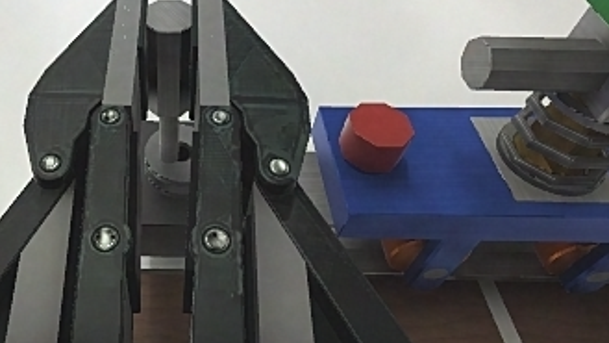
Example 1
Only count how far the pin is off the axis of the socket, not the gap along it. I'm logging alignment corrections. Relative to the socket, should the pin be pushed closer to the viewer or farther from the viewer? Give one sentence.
It should be pushed farther from the viewer.
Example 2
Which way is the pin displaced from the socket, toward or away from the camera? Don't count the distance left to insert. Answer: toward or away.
toward
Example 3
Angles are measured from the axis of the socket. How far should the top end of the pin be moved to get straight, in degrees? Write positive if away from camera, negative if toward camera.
-2.4°
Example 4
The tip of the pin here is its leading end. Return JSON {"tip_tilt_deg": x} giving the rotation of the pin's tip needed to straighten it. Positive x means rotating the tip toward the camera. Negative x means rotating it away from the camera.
{"tip_tilt_deg": -2.4}
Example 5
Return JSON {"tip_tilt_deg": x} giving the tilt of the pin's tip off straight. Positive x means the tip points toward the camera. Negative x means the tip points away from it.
{"tip_tilt_deg": 2.4}
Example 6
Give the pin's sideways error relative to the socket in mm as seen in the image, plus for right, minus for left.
-3.6 mm
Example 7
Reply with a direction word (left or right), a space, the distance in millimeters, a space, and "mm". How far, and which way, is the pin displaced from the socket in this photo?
left 3.6 mm
